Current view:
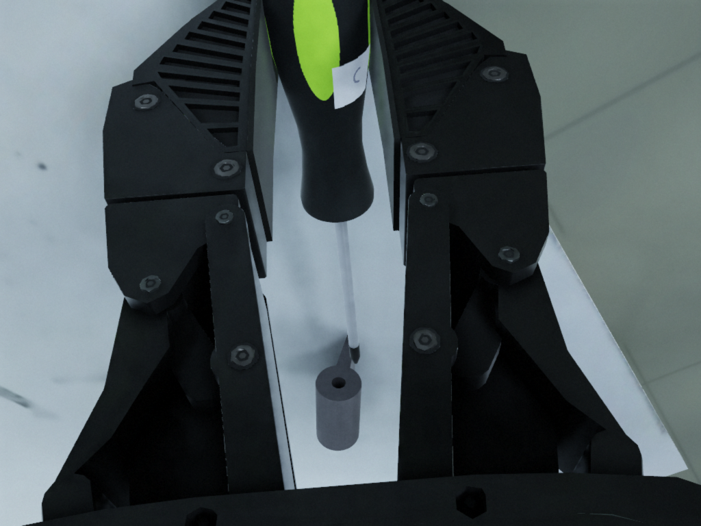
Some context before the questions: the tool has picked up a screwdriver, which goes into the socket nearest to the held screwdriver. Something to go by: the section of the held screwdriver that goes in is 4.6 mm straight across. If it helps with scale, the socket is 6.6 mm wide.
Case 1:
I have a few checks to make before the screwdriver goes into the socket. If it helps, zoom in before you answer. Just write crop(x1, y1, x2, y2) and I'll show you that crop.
crop(310, 290, 430, 410)
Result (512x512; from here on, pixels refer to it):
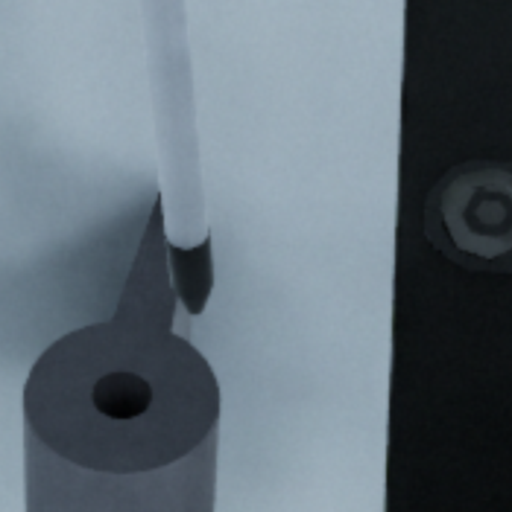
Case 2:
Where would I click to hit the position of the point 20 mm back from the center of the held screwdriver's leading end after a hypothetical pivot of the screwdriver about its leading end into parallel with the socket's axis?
[201, 177]
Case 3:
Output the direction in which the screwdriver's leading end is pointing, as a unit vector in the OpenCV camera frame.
[0.06, 0.65, 0.75]
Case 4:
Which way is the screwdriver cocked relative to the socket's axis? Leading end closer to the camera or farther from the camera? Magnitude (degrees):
9° farther
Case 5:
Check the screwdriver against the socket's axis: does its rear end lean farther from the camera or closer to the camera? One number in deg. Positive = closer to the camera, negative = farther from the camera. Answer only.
9
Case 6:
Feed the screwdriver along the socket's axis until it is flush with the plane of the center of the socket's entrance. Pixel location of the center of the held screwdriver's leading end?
[191, 410]
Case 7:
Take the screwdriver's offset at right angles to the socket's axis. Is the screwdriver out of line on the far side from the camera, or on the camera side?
On the camera side, 1.8 mm.
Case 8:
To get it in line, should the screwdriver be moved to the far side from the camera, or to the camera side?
To the far side from the camera, 1.8 mm.
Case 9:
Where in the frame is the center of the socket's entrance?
[121, 395]
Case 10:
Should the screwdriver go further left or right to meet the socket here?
left
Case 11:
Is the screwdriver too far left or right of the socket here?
right
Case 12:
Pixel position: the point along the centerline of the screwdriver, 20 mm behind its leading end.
[184, 202]
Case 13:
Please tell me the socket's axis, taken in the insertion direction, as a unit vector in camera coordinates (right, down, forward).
[-0.02, 0.77, 0.64]
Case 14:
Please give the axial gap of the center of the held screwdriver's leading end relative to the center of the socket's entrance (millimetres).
16.5
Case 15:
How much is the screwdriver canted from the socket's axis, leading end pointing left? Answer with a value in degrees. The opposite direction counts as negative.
-5
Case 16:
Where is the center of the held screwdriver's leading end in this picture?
[195, 309]
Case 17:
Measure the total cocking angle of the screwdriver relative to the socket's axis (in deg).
11
